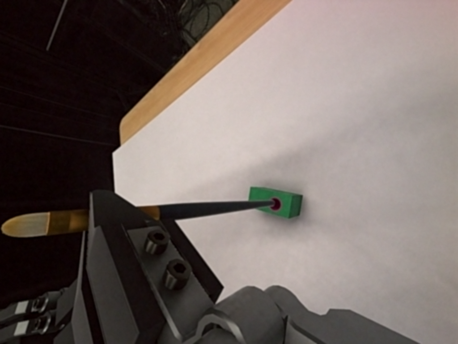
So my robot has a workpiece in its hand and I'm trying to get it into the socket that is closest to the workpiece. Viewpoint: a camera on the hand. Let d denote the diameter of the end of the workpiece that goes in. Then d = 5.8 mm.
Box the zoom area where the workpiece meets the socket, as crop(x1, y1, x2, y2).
crop(240, 160, 340, 260)
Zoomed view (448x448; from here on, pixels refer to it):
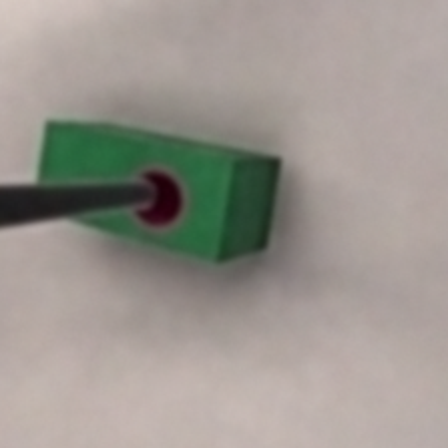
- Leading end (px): (145, 193)
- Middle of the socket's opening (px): (156, 198)
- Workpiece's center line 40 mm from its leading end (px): (23, 204)
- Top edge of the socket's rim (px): (152, 172)
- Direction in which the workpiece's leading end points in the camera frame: [0.65, 0.08, 0.76]
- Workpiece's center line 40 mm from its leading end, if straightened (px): (36, 204)
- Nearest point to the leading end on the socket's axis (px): (106, 204)
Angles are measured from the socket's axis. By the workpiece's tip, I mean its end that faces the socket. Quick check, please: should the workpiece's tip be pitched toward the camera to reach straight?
No
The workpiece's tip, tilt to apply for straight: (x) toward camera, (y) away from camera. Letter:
y
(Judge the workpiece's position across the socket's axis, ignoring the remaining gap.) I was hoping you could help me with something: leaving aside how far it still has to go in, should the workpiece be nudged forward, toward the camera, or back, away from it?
back
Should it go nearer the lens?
No
